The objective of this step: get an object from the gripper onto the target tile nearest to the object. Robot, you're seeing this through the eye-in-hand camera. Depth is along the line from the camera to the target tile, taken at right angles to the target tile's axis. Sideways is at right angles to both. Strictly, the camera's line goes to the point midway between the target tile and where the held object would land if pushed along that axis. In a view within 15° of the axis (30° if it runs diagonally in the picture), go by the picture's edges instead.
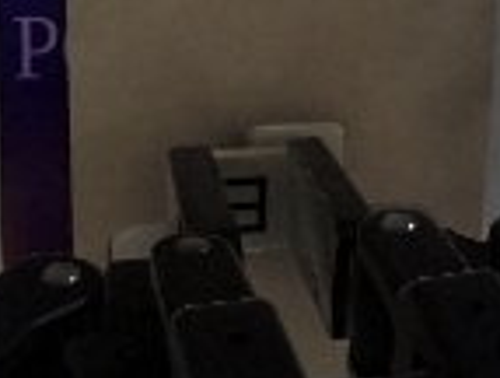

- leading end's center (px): (240, 196)
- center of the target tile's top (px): (296, 174)
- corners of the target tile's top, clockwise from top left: (249, 130), (344, 126), (340, 217), (247, 221)
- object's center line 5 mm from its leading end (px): (245, 205)
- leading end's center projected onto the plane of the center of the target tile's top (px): (235, 181)
